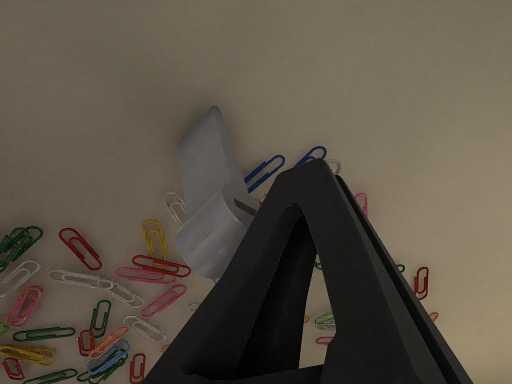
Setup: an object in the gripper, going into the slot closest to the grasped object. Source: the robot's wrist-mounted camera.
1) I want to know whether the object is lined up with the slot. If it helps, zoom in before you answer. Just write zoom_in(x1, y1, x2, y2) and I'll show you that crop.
zoom_in(200, 160, 300, 260)
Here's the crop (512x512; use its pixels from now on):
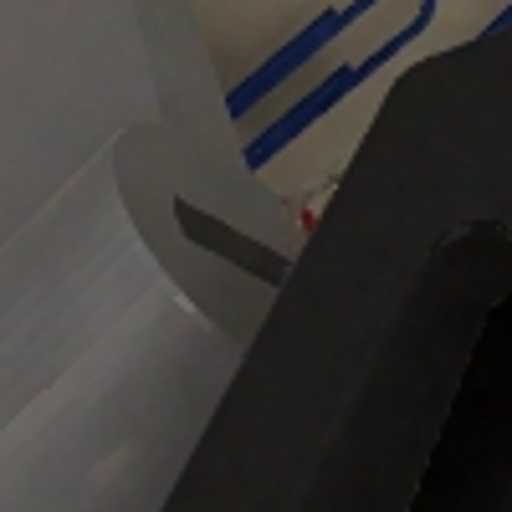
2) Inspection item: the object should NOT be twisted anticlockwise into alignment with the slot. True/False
False
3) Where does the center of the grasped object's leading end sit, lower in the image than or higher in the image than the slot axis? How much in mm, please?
Lower, 2 mm
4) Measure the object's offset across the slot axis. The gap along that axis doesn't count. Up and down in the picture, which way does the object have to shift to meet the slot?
Up
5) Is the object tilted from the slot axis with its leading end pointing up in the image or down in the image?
Up
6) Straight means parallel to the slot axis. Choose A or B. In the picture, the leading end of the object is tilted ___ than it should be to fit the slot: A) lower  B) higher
B
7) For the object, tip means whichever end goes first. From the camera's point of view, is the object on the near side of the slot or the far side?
The far side.
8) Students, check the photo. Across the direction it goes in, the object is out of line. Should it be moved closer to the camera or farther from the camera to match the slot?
Closer
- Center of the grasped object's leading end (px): x=294, y=251
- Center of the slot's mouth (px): x=240, y=249
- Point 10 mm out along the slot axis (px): x=362, y=133
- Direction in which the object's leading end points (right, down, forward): [-0.80, 0.48, 0.36]
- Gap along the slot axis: 2 mm
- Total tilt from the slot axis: 12°
